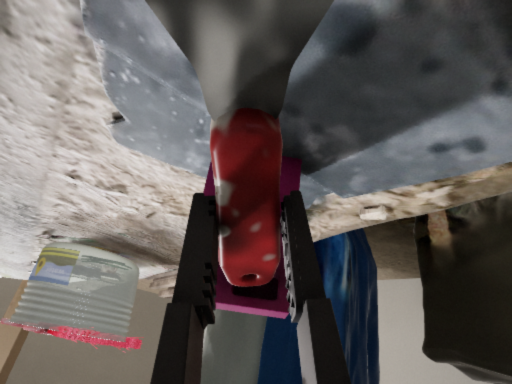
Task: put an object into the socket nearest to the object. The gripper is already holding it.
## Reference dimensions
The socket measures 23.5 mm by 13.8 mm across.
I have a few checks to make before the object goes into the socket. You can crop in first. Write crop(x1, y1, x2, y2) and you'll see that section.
crop(180, 190, 330, 340)
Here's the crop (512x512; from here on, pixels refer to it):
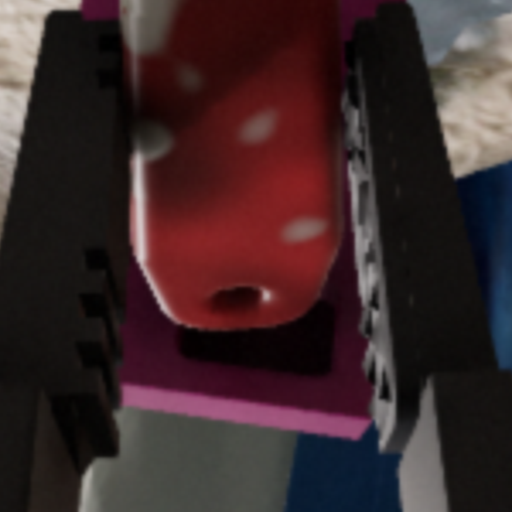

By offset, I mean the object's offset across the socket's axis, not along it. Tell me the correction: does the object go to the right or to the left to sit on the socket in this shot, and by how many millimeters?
To the right, 3.0 millimeters

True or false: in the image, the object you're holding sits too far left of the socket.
True

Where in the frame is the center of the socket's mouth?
(258, 319)

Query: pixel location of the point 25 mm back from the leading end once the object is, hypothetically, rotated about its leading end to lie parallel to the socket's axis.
(236, 243)

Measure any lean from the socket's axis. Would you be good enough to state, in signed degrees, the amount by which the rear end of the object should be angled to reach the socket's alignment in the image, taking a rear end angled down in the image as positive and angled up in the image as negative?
+9°

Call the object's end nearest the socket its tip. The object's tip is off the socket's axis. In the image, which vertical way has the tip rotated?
Down

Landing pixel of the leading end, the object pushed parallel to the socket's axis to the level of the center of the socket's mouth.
(238, 297)

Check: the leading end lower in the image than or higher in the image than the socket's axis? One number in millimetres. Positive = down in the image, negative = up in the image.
-3.2

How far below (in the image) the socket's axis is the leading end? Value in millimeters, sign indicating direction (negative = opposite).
-3.2

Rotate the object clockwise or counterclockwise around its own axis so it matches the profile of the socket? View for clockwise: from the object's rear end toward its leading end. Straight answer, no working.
Clockwise

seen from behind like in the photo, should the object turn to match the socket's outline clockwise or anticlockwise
clockwise

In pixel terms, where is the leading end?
(238, 290)

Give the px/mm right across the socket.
6.8

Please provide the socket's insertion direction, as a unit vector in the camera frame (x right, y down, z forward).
[-0.01, 0.46, 0.89]

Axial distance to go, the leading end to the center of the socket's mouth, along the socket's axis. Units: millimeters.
Can't tell exactly when looking along the axis: probably 0 to 15 mm. A side view would help.
